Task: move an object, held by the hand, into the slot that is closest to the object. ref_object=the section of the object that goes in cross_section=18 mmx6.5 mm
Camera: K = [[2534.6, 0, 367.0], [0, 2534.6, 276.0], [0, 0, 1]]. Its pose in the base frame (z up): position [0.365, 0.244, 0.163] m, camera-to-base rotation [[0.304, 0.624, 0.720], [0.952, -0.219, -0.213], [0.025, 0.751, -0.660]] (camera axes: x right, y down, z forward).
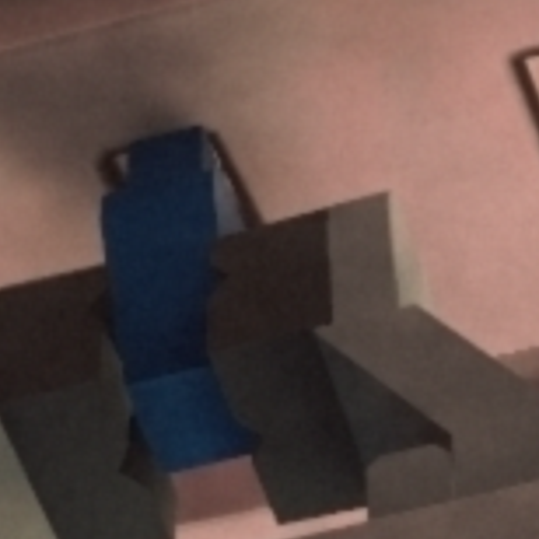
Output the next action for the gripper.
Tilt the object's tail end 11.1 degrees away from the camera, pivoting on its leading end. Shift the object 4.1 mm away from the camera. Then slide it straight in.

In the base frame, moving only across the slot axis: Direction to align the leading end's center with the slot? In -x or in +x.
+x

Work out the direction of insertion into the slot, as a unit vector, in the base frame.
[0.00, 0.00, -1.00]

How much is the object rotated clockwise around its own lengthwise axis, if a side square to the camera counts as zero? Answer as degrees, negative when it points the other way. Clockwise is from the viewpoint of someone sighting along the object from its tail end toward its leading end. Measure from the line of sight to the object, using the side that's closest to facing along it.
-19.9

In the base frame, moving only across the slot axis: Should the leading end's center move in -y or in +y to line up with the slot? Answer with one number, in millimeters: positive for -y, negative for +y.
1.5

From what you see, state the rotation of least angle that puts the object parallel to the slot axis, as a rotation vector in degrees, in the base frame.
[4, 10, 0]
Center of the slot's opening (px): [200, 225]
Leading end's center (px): [200, 215]
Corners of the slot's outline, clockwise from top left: [109, 159], [205, 136], [285, 287], [194, 308]
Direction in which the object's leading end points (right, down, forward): [-0.04, -0.61, 0.79]
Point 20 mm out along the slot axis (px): [195, 408]
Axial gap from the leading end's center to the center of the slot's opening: 2.7 mm
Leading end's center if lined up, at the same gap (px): [199, 248]
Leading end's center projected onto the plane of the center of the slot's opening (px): [201, 192]
